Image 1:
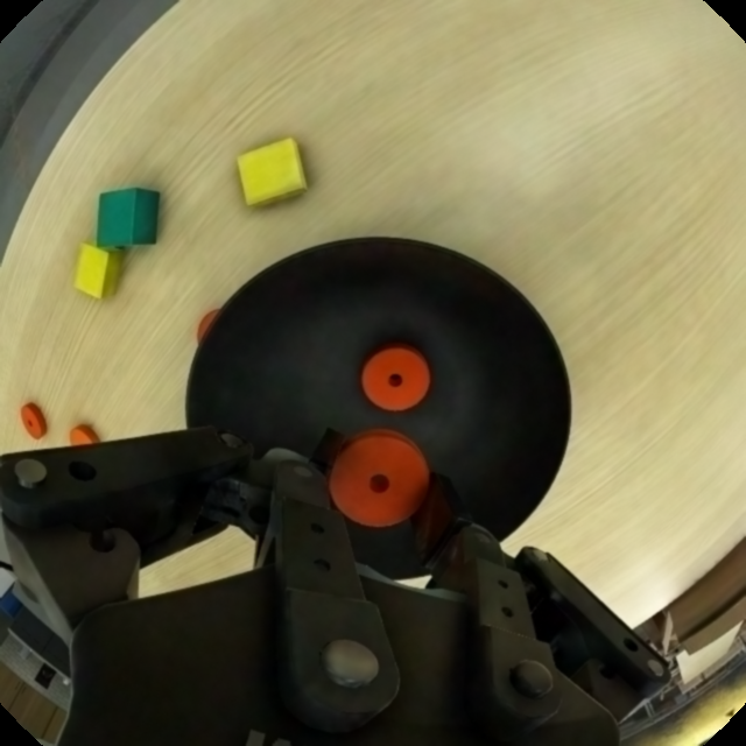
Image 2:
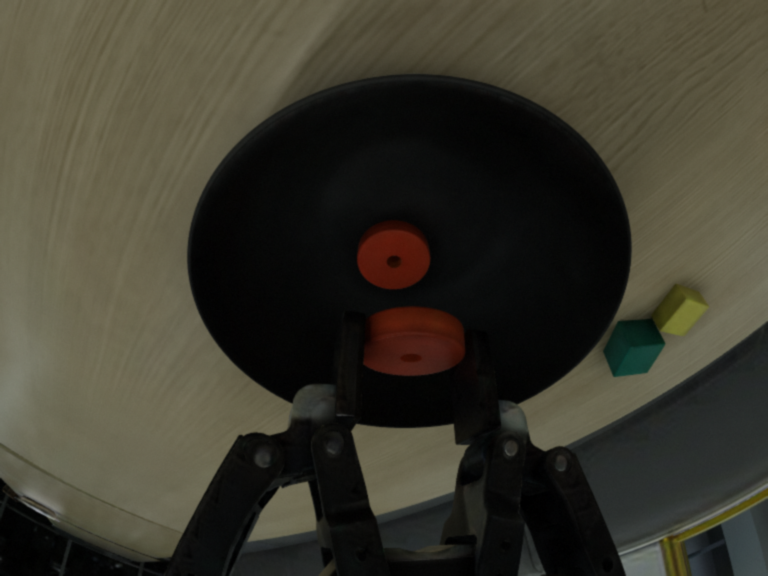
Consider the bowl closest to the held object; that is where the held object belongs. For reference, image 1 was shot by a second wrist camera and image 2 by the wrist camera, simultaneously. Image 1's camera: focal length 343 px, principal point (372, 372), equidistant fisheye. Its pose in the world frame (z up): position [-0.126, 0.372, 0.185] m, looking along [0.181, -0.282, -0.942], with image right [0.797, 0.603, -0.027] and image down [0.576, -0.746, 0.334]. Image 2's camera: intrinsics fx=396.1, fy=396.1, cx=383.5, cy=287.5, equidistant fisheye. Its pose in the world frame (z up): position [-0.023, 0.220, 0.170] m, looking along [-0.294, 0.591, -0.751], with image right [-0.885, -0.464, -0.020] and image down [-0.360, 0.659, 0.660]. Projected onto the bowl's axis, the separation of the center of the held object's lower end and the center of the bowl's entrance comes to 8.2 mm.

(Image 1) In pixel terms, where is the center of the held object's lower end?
(378, 473)
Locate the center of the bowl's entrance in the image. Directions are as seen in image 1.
(376, 459)
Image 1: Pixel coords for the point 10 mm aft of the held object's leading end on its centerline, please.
(379, 483)
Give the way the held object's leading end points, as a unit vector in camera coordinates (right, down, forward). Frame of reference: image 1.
[-0.02, -0.06, 1.00]
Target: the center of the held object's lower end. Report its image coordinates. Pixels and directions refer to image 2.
(410, 331)
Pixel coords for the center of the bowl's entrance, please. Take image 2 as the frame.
(412, 317)
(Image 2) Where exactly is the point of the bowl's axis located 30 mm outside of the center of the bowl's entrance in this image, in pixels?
(415, 384)
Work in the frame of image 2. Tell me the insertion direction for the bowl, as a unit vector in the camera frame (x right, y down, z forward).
[0.02, -0.66, 0.75]
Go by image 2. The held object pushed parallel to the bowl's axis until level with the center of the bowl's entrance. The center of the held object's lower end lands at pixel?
(410, 314)
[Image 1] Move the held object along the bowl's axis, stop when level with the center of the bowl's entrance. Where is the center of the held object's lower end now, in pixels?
(378, 462)
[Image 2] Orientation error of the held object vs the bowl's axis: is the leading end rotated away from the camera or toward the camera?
Toward
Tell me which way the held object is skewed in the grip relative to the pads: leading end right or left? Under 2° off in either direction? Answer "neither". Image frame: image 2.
neither
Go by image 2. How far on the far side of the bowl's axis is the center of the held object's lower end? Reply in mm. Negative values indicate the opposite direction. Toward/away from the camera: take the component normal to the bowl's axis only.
-1.5
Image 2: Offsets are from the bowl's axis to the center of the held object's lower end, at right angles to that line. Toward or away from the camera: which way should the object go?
Away from the camera
